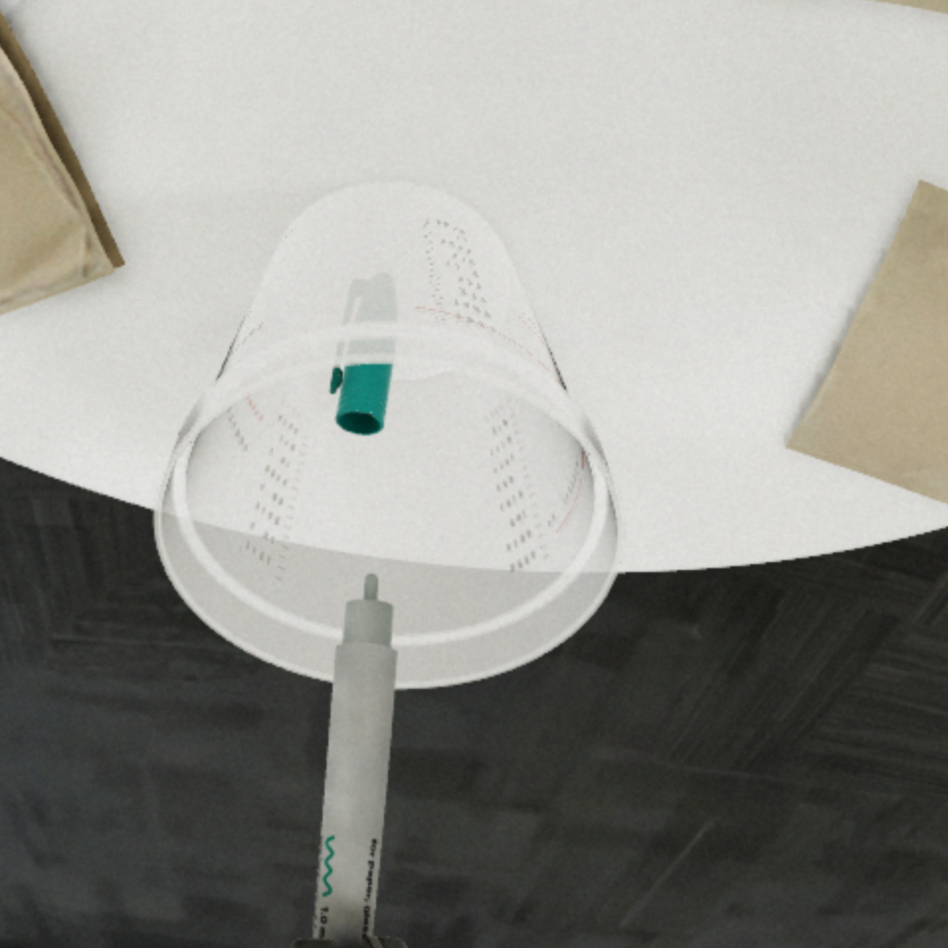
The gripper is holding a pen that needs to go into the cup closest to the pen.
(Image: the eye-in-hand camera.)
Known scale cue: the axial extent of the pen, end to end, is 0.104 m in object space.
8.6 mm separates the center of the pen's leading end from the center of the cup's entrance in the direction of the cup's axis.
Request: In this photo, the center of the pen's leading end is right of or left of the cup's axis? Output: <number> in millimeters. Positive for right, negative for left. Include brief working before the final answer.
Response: Leading end at (371, 573), cup at (388, 552)
Gap along the axis ≈ 8.6 mm
Pushed straight in, it lands at (373, 542)
Its miss has a component of 15.6 px left
Scale that way ≈ 5.03 px/mm
Offset = 15.6 / 5.03 = 3.1 mm
Final answer: -3.1

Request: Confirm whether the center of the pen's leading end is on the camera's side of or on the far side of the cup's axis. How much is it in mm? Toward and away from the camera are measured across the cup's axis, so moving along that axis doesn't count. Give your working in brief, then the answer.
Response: Leading end at (371, 573), cup at (388, 552)
Gap along the axis ≈ 8.6 mm
Pushed straight in, it lands at (373, 542)
Its miss has a component of 9.2 px towards the camera
Scale that way ≈ 3.48 px/mm
Offset = 9.2 / 3.48 = 2.6 mm
Final answer: 2.6 mm to the camera's side

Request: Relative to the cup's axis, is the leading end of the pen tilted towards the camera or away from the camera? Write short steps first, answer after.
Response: If it were straight, the pen would be seen about 47° from end-on
It's seen about 72° from end-on
Its rear end leans 72 - 47 = 25° away from the camera, so its leading end points towards the camera
Final answer: towards

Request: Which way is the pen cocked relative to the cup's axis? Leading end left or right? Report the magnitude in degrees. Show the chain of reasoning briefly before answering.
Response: Leading end at (371, 573)
50 mm back along its center line: (351, 832)
If it were straight, that would be at (360, 799)
The difference has a component of 8.0 px left
At about 5.73 px/mm, that's 8.0 / 5.73 = 1.4 mm
Its rear end leans asin(1.4 / 50) = 2° that way, so its leading end points right
Final answer: 2 degrees right
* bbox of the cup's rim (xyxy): [162, 364, 617, 685]
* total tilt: 25 degrees
